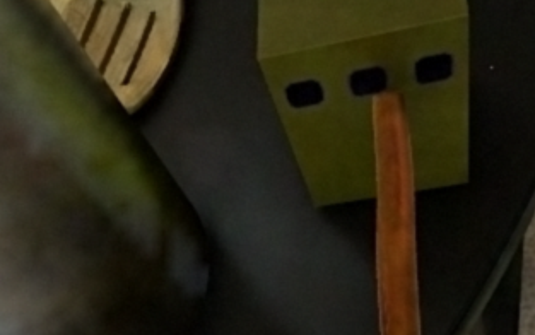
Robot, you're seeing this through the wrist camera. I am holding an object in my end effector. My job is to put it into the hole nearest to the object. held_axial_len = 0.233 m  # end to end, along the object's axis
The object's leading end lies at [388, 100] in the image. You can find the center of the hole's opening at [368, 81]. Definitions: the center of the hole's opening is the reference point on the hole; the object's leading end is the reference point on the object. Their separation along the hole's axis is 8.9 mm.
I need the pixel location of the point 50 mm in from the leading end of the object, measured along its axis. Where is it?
[396, 231]
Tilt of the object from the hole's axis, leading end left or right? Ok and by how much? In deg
Right, 1 deg
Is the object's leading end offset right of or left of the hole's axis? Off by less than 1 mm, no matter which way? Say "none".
Right
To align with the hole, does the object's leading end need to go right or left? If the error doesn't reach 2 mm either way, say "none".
Left
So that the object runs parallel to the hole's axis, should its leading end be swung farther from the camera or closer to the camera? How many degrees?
Closer, 7 deg
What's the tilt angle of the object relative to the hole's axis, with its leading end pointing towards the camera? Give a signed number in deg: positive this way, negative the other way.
-7
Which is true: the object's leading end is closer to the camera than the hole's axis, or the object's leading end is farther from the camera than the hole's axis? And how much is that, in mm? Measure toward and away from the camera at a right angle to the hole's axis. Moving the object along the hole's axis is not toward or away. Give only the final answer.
Closer, 0.8 mm
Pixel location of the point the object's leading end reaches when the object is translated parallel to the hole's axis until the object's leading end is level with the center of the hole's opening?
[386, 77]
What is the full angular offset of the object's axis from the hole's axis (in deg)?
8 deg
